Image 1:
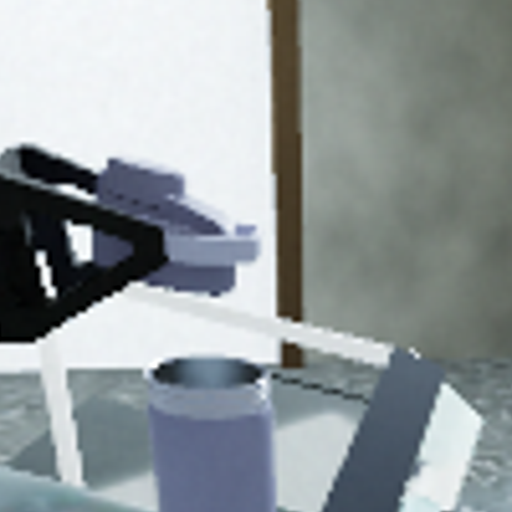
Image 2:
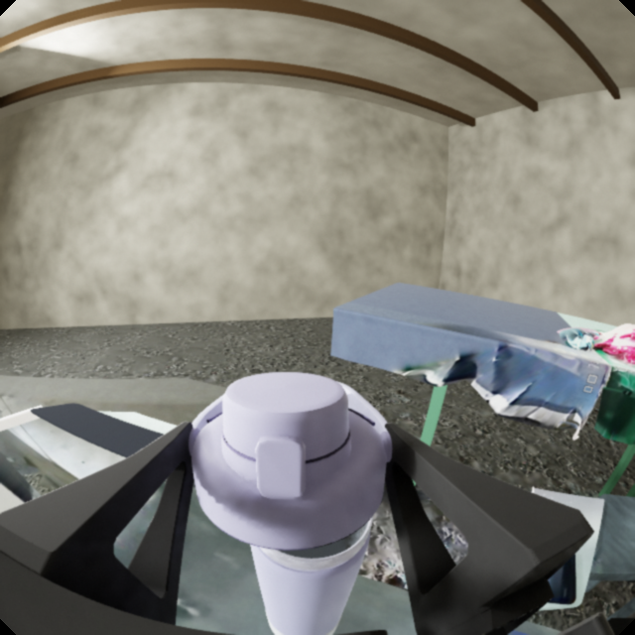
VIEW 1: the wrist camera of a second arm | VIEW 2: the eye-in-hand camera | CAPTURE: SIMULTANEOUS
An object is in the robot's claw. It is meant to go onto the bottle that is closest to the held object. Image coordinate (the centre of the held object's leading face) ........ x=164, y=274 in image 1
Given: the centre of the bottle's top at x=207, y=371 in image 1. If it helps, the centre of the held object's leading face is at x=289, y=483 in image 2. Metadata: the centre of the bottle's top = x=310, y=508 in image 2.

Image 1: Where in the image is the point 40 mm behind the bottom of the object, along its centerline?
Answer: x=170, y=180
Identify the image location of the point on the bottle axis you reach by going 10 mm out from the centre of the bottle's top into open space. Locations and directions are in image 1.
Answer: x=206, y=350
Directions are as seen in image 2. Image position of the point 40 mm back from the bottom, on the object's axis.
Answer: x=287, y=388
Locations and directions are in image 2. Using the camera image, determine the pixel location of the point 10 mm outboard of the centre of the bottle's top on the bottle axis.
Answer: x=311, y=497
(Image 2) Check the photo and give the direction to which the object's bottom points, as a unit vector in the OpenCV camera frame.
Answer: [-0.01, 0.99, 0.11]
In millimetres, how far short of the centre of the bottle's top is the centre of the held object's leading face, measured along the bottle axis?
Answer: 41.4 mm
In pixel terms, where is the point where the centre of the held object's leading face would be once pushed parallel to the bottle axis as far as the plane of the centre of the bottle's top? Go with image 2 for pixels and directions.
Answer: x=290, y=538
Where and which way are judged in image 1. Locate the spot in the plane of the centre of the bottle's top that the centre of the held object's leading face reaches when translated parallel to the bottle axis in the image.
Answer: x=173, y=364
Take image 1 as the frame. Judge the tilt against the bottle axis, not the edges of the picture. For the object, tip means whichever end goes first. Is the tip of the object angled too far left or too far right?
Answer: Too far left
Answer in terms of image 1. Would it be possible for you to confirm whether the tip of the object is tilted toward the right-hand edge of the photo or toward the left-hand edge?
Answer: It is tilted toward the left-hand edge.
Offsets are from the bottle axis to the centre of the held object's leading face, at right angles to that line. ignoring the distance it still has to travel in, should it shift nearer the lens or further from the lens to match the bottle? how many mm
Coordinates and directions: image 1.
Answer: nearer the lens, 12.4 mm
